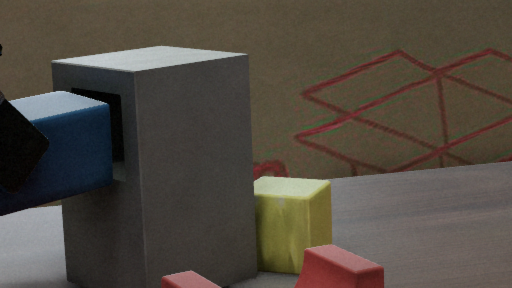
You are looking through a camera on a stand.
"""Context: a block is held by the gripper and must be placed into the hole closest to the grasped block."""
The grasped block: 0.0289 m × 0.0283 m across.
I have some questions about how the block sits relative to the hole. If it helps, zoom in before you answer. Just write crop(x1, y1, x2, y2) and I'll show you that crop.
crop(0, 50, 190, 240)
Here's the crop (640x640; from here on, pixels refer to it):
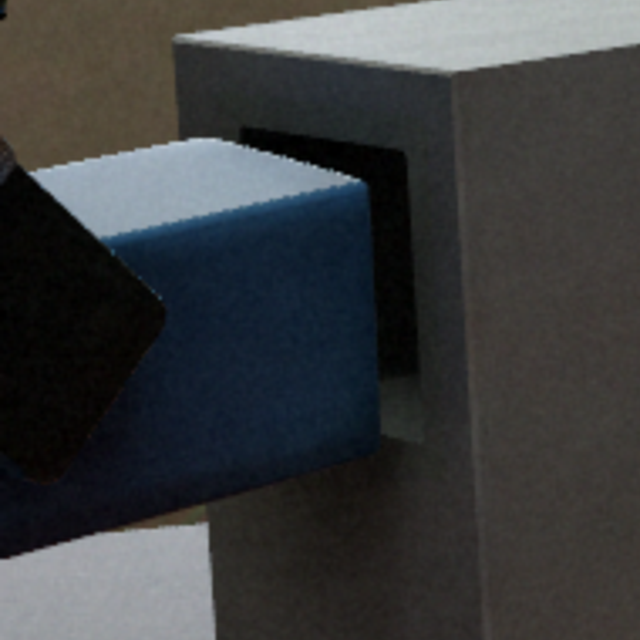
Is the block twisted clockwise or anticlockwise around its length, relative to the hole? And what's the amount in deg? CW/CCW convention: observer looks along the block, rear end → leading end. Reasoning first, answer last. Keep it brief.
Across its leading end, its midline runs from [289, 155] to [304, 426]
Matched to the hole, that would run from [282, 154] to [311, 428]
So it's rolled about 5° clockwise
So: Clockwise, 5°
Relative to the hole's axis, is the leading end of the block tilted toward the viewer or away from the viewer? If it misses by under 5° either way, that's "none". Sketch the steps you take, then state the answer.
Leading end at [297, 292]
10 mm back along its center line: [216, 312]
If it were straight, that would be at [214, 308]
The difference has a component of 0.6 px toward the viewer
At about 5.38 px/mm, that's 0.6 / 5.38 = 0.1 mm
Its rear end leans asin(0.1 / 10) = 1° that way, so its leading end points away from the viewer
So: none
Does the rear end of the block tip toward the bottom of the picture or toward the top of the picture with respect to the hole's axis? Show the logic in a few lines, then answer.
Leading end at [297, 292]
10 mm back along its center line: [216, 312]
If it were straight, that would be at [214, 308]
The difference has a component of 4.5 px toward the bottom of the picture
At about 9.95 px/mm, that's 4.5 / 9.95 = 0.5 mm
Its rear end leans asin(0.5 / 10) = 3° that way, so its leading end points toward the top of the picture
So: Down
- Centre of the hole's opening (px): [330, 282]
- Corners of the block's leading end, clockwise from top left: [208, 133], [374, 179], [388, 456], [224, 398]
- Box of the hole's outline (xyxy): [238, 125, 424, 444]
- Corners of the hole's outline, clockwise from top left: [238, 125], [406, 150], [424, 444], [258, 406]
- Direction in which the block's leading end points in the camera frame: [0.72, -0.20, 0.66]
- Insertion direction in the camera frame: [0.74, -0.16, 0.65]
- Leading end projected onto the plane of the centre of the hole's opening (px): [328, 286]
